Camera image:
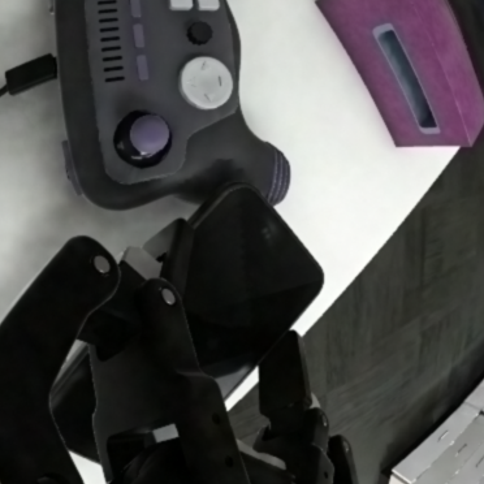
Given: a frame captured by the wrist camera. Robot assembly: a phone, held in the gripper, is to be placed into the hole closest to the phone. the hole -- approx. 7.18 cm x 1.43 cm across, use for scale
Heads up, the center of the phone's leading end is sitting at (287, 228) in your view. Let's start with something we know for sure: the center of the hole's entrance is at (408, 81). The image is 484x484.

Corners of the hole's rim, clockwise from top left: (375, 34), (392, 29), (437, 127), (420, 128)
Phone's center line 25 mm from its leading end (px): (248, 272)
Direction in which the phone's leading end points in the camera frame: [0.66, -0.75, 0.09]
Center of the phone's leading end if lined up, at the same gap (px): (274, 224)
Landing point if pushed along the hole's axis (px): (421, 81)
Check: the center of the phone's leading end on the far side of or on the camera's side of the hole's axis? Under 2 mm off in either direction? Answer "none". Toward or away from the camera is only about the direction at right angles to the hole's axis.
Camera's side
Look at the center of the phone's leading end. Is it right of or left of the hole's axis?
Right
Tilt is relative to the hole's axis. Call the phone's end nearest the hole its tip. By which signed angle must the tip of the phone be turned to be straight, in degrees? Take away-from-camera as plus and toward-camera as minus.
+5°
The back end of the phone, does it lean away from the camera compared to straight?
Yes
